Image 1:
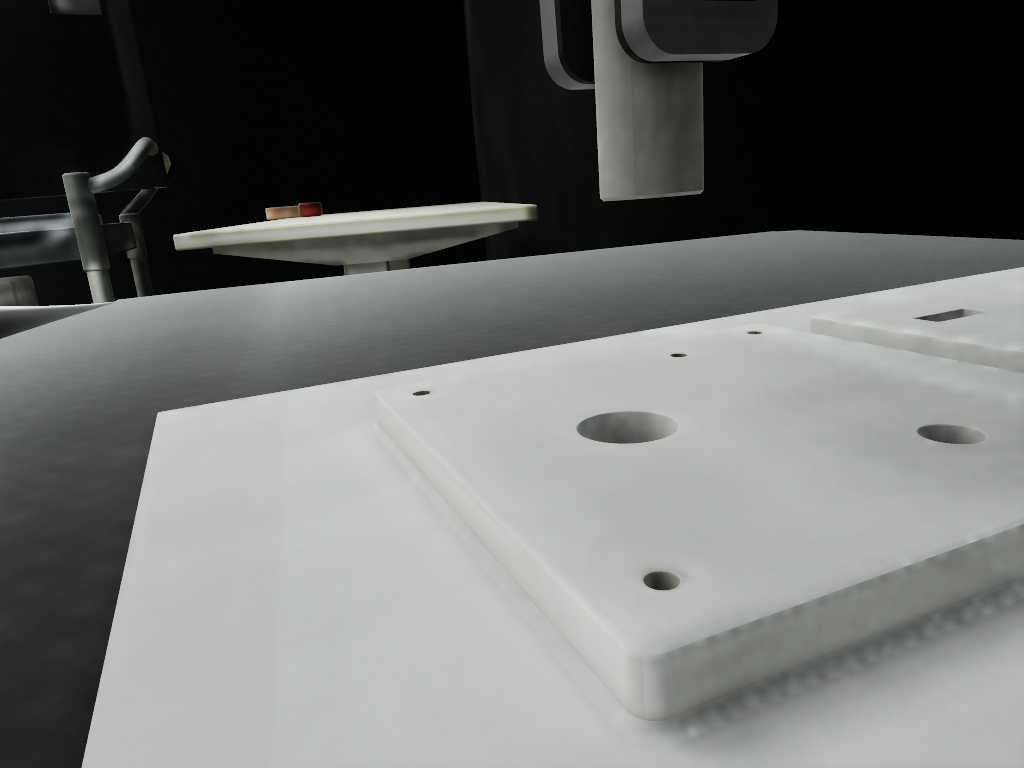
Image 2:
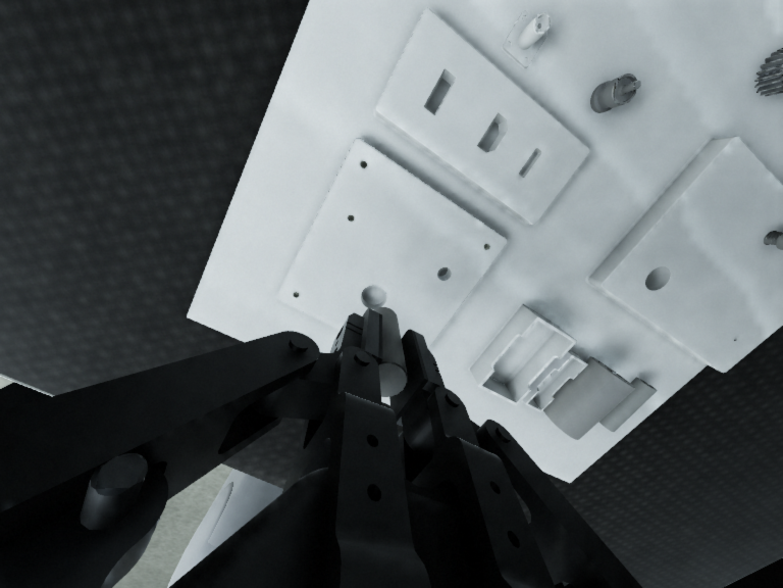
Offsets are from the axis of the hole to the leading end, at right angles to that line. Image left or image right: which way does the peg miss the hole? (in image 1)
Image right
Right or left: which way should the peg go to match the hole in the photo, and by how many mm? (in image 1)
Left, 5.2 mm
